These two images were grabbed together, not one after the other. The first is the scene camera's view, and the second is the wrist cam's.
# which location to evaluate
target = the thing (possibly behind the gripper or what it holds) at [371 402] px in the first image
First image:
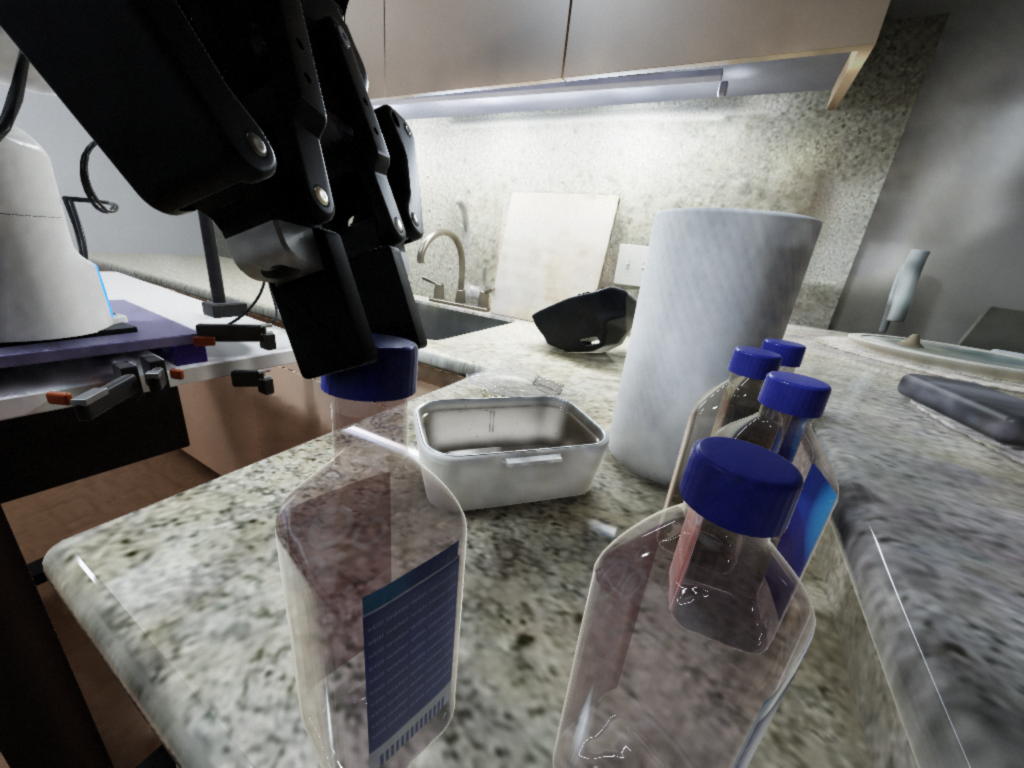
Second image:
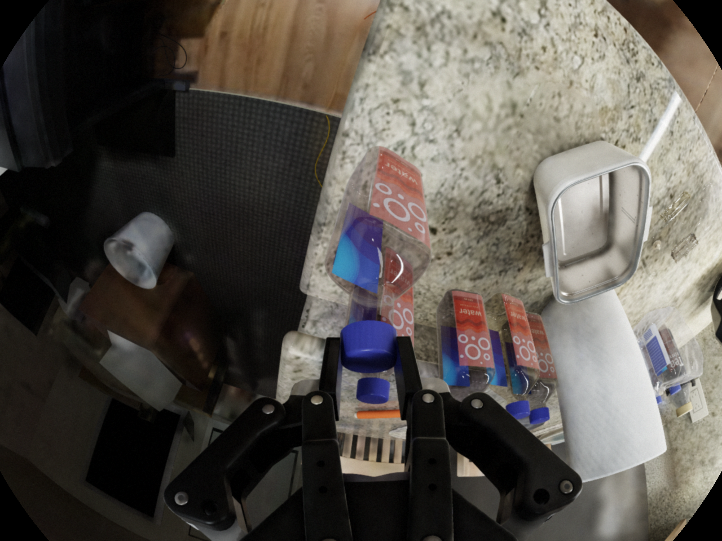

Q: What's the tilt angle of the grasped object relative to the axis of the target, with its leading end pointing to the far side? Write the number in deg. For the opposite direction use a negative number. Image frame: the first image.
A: -4.4
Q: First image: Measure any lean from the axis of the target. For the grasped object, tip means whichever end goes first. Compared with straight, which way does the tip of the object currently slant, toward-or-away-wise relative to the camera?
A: Toward the camera
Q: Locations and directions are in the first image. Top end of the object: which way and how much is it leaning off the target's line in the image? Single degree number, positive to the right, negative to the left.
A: 4.1°
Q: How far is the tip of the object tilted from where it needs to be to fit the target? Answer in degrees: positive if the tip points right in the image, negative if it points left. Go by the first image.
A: -4.1°
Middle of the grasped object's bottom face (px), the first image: x=370, y=387
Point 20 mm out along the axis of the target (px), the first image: x=369, y=347
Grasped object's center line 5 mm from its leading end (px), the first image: x=371, y=373
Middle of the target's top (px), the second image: x=370, y=326
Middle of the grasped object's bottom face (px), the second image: x=368, y=335
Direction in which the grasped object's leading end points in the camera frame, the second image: [0.00, -0.74, 0.67]
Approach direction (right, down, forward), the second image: [0.11, -0.72, 0.68]
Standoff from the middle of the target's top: 6 mm
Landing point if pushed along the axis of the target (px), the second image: x=369, y=326
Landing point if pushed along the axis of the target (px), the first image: x=370, y=402
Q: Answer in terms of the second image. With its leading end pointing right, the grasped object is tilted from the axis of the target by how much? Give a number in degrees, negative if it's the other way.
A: -6.0
